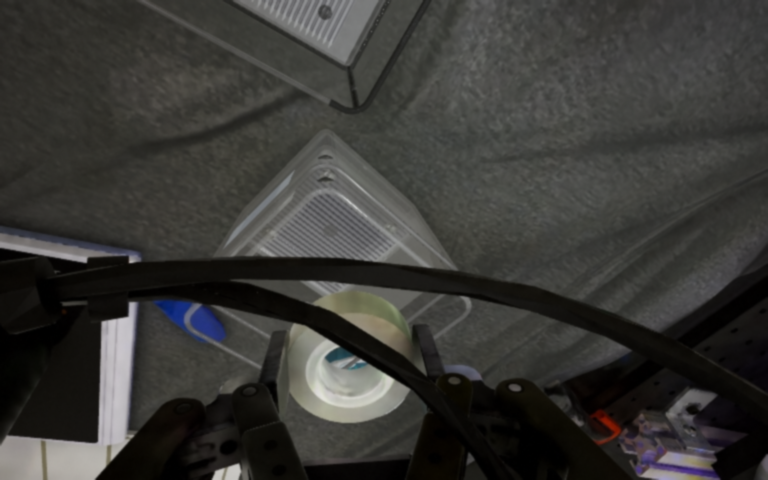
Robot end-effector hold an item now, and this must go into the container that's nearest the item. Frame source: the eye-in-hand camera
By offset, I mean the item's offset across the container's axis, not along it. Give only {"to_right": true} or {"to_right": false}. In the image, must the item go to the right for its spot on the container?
{"to_right": false}
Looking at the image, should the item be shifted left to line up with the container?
Yes
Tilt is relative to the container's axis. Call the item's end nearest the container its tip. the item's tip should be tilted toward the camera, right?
yes
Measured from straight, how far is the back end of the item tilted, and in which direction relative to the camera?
12°, toward the camera
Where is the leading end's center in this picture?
(350, 345)
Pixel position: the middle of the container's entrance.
(331, 316)
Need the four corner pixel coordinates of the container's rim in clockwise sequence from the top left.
(181, 324), (324, 186), (474, 308), (336, 408)
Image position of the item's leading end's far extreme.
(352, 394)
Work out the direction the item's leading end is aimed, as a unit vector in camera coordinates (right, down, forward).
[-0.09, -0.38, 0.92]
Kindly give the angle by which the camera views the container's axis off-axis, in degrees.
43°
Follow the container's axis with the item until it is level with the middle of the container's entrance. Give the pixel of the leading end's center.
(348, 316)
